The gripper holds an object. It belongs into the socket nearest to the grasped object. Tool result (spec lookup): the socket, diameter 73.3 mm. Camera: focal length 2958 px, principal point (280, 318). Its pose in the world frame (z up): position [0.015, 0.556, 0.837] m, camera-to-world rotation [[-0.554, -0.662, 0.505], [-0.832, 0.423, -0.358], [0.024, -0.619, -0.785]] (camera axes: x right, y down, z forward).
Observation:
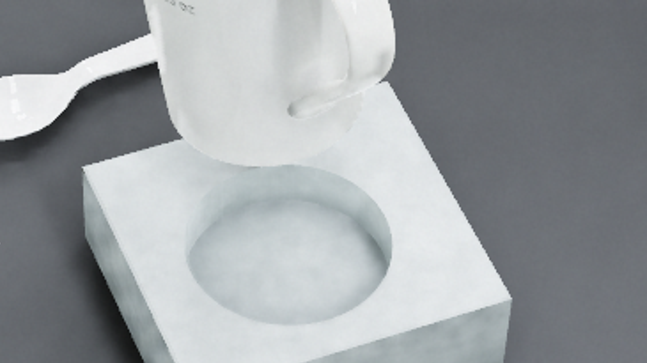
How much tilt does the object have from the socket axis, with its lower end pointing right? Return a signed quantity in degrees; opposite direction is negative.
4

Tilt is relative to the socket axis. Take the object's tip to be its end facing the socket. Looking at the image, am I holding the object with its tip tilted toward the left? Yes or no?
No

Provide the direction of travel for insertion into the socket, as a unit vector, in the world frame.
[0.00, 0.00, -1.00]

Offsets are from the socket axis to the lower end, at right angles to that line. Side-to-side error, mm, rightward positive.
-9.5 mm

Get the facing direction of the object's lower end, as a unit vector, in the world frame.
[-0.10, -0.03, -0.99]

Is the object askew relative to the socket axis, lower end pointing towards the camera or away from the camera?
towards

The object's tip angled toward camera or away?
toward

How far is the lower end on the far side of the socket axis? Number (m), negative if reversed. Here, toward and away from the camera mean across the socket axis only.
0.0370

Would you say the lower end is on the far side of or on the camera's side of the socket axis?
far side

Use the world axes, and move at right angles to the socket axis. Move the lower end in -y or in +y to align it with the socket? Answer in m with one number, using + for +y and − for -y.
0.0135

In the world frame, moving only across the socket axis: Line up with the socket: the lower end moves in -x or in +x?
-x
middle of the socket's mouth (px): (288, 243)
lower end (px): (266, 99)
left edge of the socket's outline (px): (183, 239)
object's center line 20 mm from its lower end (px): (263, 57)
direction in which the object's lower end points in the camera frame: [0.05, 0.67, 0.74]
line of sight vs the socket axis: 40°
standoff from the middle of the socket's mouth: 0.0338 m
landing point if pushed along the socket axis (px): (264, 163)
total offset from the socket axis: 0.0382 m
